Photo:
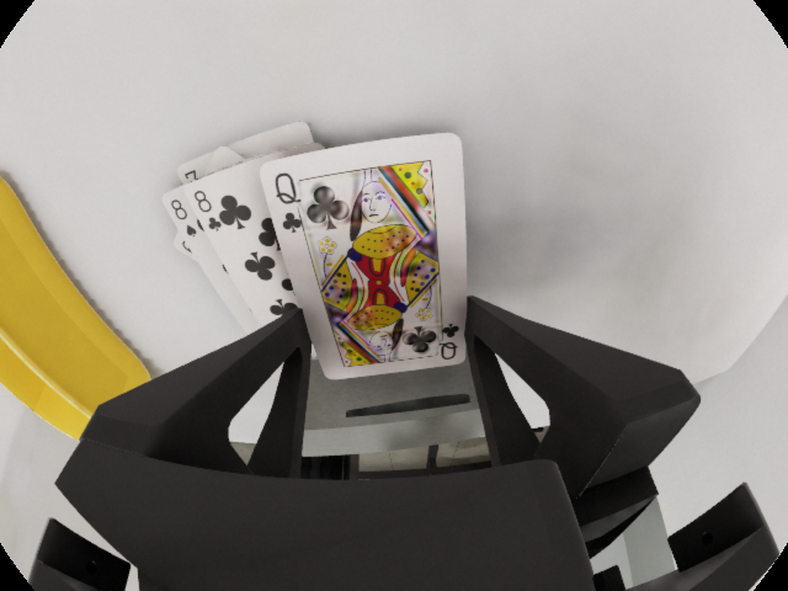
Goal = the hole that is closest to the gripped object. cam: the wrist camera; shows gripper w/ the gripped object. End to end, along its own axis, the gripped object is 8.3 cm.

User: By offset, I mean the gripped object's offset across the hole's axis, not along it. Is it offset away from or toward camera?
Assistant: Toward
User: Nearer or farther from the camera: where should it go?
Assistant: farther
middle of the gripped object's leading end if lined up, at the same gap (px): (395, 367)
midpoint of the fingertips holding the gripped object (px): (385, 317)
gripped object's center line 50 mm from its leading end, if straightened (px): (366, 274)
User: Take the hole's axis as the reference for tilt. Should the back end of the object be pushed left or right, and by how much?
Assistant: Left, 4°
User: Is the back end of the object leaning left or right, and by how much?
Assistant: Right, 4°
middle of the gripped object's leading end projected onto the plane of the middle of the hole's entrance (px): (407, 409)
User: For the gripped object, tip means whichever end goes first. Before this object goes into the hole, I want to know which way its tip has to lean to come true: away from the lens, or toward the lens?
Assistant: Away from the lens
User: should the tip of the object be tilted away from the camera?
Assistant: yes
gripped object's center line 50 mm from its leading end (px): (374, 257)
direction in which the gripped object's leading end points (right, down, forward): [0.13, 0.82, 0.56]
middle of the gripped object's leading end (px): (395, 372)
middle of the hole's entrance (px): (407, 405)
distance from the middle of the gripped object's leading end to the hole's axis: 0.0022 m
